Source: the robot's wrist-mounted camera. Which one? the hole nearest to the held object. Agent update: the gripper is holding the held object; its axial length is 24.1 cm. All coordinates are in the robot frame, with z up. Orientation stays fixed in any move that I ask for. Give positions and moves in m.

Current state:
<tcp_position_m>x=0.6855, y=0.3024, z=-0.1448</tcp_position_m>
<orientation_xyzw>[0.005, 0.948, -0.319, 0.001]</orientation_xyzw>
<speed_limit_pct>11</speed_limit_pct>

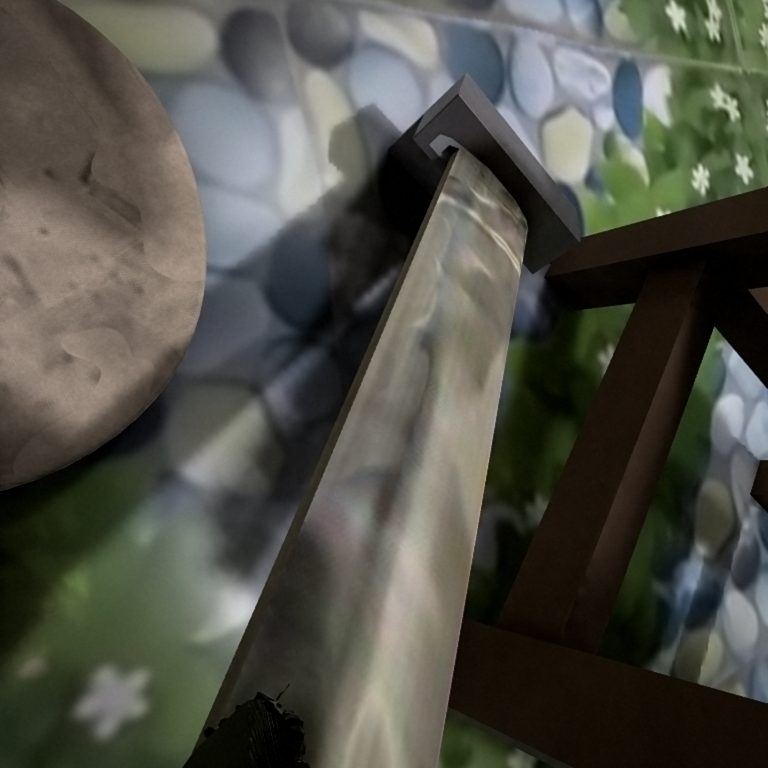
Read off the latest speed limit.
11%
